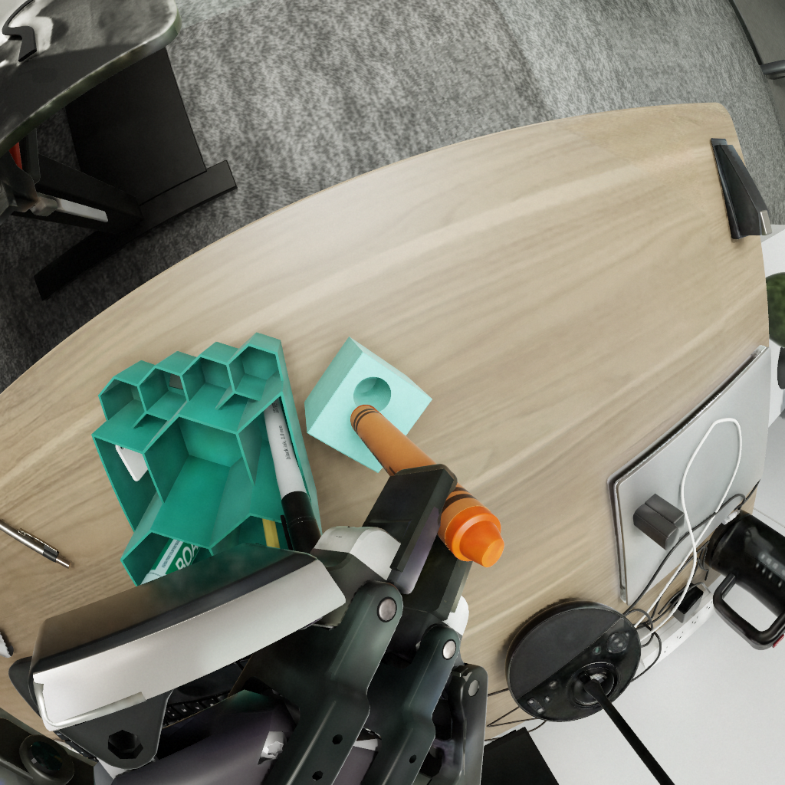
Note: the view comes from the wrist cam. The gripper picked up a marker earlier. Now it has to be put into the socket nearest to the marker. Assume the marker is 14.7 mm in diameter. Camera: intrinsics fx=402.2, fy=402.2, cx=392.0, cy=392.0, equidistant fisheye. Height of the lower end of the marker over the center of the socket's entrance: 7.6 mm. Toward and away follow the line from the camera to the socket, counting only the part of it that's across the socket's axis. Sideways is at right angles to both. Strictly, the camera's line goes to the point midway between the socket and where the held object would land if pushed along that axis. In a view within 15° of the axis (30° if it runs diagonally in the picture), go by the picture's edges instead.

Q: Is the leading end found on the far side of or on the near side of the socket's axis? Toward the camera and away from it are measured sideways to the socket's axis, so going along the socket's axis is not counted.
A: Far side

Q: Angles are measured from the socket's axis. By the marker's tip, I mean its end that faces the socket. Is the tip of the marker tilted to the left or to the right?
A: The tip is tilted to the left.

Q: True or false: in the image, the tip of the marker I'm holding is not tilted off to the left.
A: False
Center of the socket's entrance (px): (372, 395)
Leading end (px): (364, 418)
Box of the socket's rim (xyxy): [353, 376, 391, 413]
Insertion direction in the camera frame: [-0.23, -0.28, 0.93]
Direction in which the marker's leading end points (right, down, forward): [-0.32, -0.22, 0.92]
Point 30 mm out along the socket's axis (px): (385, 415)
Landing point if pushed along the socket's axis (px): (361, 413)
